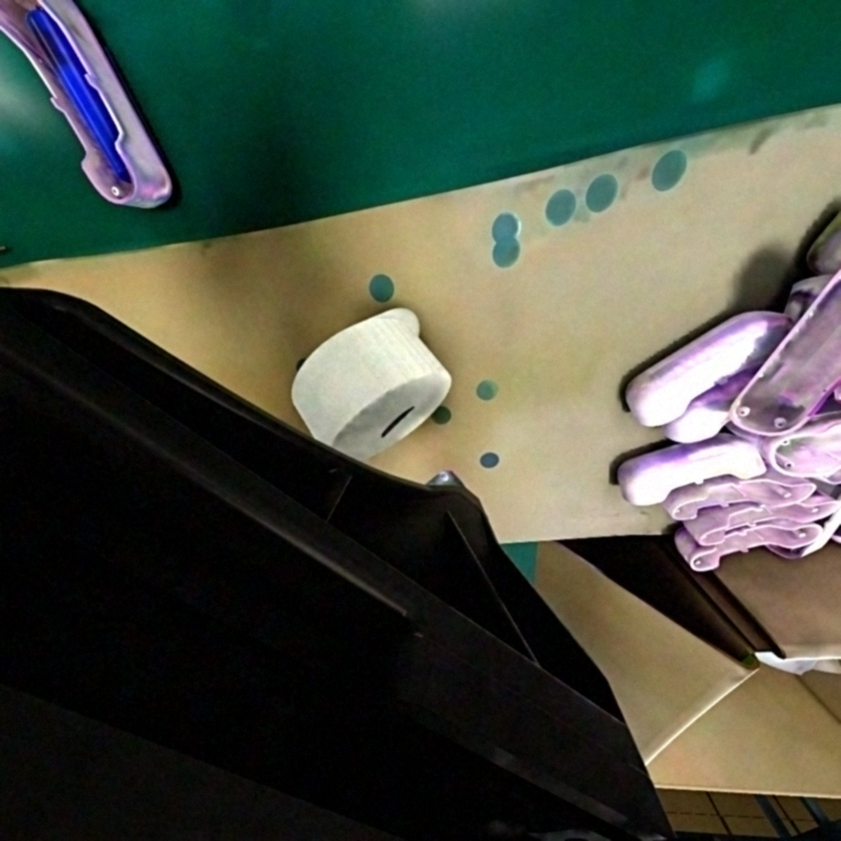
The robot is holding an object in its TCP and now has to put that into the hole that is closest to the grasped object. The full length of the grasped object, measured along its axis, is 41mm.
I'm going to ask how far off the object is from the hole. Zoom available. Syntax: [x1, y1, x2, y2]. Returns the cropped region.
[350, 390, 480, 520]
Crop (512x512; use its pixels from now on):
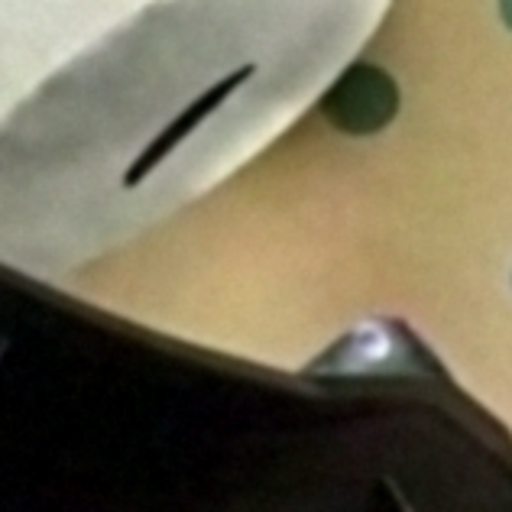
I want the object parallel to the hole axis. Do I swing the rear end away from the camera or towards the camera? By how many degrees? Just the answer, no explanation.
1.2 degrees towards
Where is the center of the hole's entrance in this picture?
[178, 129]
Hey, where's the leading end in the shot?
[329, 345]
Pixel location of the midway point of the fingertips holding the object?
[396, 456]
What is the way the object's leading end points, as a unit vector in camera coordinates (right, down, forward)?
[-0.59, -0.77, 0.23]
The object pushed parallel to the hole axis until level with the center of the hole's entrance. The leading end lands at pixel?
[180, 138]
